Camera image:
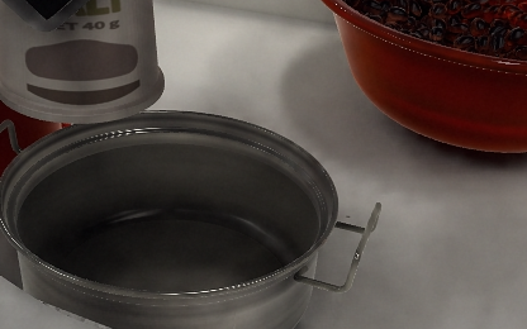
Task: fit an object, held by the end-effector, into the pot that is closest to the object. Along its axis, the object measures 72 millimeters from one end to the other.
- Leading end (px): [81, 85]
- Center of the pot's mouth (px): [173, 190]
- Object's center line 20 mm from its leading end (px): [77, 19]
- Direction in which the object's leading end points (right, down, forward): [-0.13, 0.81, 0.57]
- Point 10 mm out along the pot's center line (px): [173, 161]
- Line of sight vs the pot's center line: 56.8°
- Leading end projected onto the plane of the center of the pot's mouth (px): [86, 168]
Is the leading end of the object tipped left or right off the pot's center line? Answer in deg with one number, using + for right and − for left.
0.6
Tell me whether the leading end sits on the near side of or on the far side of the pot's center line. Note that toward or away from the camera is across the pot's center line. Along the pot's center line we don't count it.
Far side
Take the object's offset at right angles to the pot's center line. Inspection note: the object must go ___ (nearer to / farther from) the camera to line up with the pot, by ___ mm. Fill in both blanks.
Nearer to, 12.5 mm
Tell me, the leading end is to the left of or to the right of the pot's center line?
Left
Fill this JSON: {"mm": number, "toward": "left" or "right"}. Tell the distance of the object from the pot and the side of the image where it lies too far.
{"mm": 24.8, "toward": "left"}
